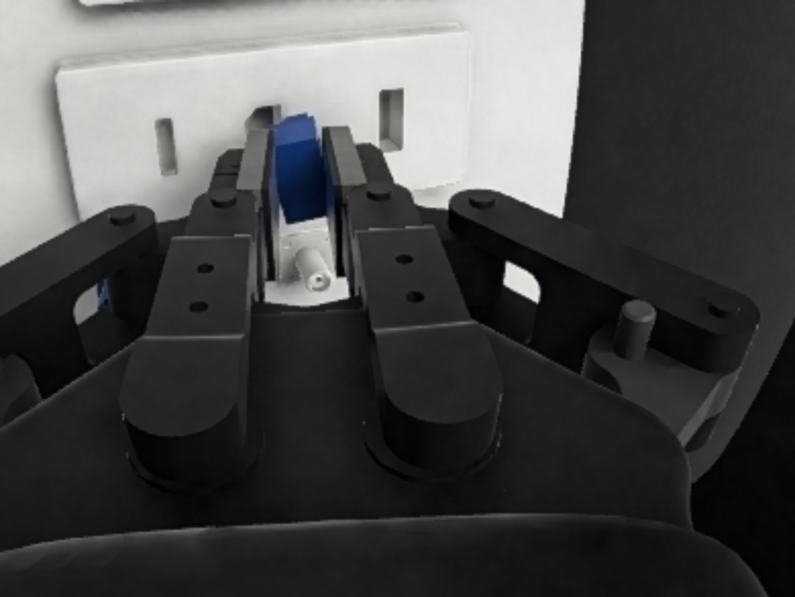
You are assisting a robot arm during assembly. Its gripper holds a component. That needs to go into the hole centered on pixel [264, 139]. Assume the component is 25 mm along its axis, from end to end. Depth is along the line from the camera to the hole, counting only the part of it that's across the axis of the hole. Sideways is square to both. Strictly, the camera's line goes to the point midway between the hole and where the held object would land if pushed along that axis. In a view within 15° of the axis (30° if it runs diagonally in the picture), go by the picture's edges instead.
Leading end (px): (299, 143)
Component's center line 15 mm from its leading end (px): (300, 165)
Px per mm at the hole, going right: 3.6
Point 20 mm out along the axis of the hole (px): (280, 168)
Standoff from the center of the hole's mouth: 1 mm
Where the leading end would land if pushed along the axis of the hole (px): (298, 141)
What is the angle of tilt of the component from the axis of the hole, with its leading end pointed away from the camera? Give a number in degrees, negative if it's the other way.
6.6
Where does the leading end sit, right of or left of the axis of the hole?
Right
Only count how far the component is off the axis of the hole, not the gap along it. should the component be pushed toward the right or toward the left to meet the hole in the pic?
toward the left
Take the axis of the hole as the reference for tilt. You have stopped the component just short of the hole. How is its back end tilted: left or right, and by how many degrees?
Left, 11.8°
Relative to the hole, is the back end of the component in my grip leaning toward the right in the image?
No
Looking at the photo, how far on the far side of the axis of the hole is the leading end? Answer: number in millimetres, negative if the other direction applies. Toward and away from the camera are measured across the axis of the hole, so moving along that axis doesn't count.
6
